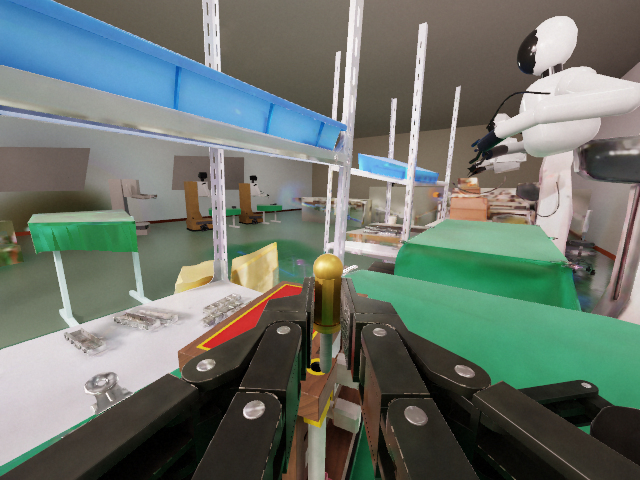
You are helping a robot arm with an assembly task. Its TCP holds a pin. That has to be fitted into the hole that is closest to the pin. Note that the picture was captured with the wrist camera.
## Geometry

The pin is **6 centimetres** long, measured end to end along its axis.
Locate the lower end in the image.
[325, 371]

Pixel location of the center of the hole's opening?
[317, 366]

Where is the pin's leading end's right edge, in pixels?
[330, 371]

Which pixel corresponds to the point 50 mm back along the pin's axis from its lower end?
[328, 274]

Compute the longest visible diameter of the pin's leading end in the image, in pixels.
10 px

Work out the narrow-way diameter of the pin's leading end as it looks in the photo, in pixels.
7 px

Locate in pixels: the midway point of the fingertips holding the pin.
[327, 295]

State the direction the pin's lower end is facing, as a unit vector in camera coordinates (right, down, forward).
[-0.02, 0.98, 0.17]

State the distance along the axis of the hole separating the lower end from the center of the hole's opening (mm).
4.6 mm

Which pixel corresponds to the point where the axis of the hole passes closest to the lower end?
[317, 358]

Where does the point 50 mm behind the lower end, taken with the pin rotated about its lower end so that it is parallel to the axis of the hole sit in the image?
[327, 275]

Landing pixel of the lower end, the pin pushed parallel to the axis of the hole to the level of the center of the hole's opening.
[325, 379]

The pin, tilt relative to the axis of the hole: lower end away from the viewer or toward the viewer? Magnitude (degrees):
toward, 1.7°

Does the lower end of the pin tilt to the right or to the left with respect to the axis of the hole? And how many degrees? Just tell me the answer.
left, 0.1°

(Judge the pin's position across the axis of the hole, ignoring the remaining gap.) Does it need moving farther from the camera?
Yes.

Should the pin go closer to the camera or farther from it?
Farther
